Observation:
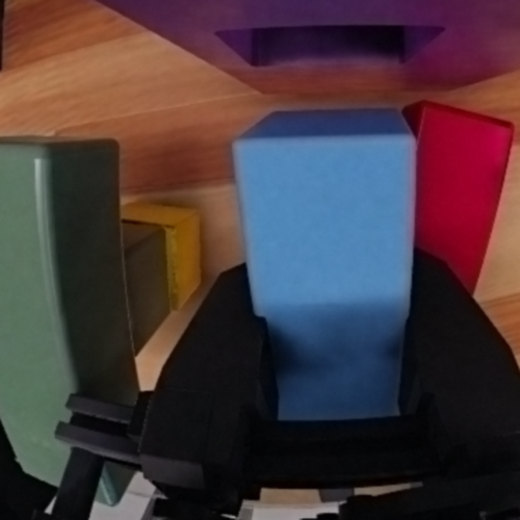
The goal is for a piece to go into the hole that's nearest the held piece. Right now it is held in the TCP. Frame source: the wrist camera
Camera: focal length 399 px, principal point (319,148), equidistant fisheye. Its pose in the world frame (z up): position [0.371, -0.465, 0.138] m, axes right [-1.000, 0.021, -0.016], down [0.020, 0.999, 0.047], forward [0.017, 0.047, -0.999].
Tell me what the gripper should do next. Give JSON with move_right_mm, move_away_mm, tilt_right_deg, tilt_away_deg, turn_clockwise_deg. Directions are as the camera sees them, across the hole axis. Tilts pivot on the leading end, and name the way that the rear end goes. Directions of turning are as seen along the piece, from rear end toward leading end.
{"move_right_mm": 0.4, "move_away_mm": -10.8, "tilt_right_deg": -2, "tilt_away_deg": -12, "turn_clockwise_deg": 6}
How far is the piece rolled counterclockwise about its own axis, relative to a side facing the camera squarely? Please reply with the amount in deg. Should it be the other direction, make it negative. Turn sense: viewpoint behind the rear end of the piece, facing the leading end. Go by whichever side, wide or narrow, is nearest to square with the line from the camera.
6
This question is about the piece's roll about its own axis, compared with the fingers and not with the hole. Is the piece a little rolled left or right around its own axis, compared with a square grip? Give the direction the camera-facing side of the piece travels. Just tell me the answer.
Left
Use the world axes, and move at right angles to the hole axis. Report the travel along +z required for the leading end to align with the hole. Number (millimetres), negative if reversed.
10.8
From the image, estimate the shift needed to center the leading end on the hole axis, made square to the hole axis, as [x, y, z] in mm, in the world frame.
[-0.2, 0.0, 10.8]
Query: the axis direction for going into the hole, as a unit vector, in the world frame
[0.00, -1.00, 0.00]
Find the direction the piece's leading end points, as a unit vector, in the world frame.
[0.03, -0.98, 0.20]
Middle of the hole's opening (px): (328,49)
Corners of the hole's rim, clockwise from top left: (210,31), (448,26), (404,64), (252,67)
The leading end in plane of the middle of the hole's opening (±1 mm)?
No
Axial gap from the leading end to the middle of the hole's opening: 11.0 mm
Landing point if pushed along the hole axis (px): (327,61)
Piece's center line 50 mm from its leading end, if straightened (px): (332,360)
